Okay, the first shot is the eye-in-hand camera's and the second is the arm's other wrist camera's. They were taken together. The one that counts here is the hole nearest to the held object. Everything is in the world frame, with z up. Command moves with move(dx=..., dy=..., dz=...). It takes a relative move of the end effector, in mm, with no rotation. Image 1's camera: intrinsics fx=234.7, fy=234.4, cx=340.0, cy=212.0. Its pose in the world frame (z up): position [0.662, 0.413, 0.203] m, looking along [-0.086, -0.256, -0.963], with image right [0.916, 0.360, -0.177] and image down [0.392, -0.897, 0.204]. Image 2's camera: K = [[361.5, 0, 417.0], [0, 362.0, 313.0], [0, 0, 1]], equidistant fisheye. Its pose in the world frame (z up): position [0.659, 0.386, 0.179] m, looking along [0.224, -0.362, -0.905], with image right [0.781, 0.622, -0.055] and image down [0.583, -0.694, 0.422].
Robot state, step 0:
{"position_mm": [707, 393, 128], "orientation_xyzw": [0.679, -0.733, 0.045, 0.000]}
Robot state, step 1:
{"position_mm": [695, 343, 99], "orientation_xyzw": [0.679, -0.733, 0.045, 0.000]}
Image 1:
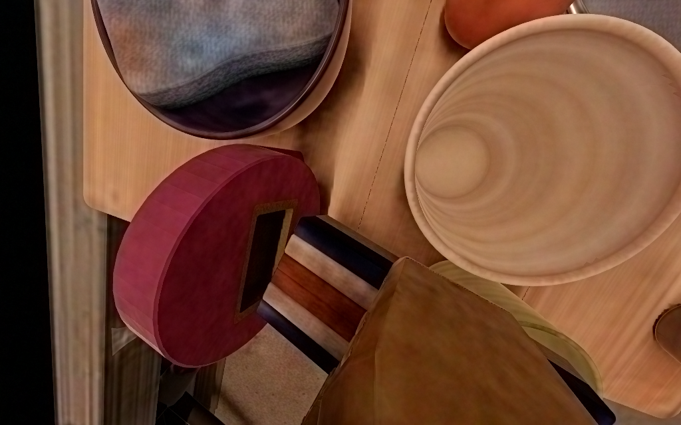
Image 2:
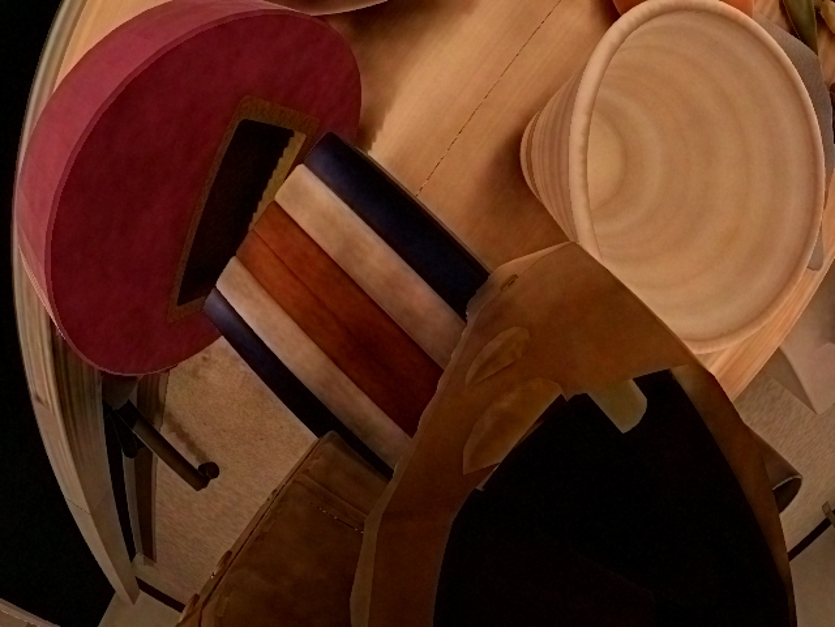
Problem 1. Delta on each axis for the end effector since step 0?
[-12, -50, -29]

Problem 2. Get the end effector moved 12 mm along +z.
move(dx=0, dy=0, dz=12)

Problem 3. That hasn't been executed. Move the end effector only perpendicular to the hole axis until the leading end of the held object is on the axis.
move(dx=1, dy=-7, dz=-3)
